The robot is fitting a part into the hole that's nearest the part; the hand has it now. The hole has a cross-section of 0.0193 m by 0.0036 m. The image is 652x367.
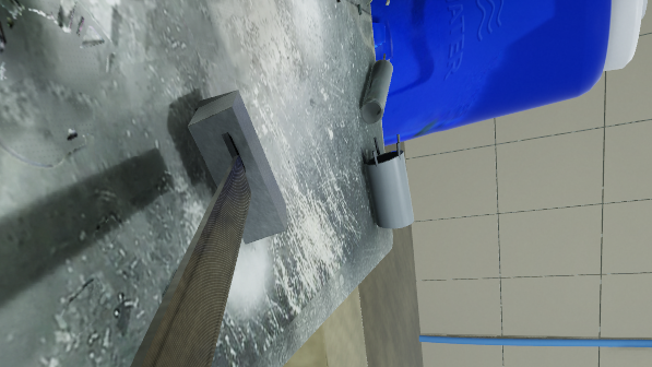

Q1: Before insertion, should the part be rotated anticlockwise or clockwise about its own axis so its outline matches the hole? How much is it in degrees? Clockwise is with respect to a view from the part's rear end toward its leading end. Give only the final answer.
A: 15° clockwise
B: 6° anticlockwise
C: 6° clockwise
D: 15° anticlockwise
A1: B
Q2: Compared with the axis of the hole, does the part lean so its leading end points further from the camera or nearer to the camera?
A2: Further
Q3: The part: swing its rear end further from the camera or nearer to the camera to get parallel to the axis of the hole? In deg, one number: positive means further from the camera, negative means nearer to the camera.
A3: 2
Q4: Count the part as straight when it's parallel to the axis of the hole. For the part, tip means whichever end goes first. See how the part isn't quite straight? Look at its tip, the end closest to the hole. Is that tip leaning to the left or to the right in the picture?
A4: Right
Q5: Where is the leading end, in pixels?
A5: (243, 176)
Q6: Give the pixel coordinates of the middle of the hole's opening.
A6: (234, 154)
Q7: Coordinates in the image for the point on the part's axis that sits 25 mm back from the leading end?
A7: (235, 200)
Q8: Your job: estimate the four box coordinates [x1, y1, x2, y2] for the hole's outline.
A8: [221, 133, 245, 174]
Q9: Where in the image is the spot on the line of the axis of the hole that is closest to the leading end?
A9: (229, 173)
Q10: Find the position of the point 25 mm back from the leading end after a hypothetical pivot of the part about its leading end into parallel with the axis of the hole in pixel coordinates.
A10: (237, 203)
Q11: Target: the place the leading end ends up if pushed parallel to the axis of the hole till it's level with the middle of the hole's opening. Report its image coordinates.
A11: (247, 157)
